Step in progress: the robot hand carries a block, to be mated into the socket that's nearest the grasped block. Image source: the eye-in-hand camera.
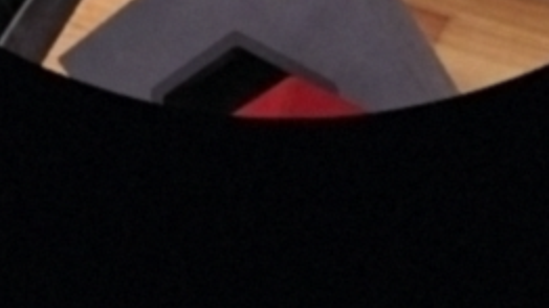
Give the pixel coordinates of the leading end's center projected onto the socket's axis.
(218,160)
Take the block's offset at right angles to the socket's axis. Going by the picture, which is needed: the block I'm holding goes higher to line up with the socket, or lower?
higher
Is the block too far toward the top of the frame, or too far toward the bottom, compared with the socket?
Too far toward the bottom
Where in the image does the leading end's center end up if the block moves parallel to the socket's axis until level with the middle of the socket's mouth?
(319,154)
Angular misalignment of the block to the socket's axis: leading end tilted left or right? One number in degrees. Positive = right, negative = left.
-13
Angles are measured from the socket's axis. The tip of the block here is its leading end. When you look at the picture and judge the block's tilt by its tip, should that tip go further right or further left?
The tip should go further right.
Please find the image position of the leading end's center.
(299,174)
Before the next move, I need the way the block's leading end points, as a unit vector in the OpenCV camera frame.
[0.09, -0.29, 0.95]
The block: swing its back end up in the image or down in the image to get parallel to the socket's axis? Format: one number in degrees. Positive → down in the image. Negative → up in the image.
-2
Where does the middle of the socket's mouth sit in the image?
(244,142)
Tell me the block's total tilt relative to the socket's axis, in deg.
14
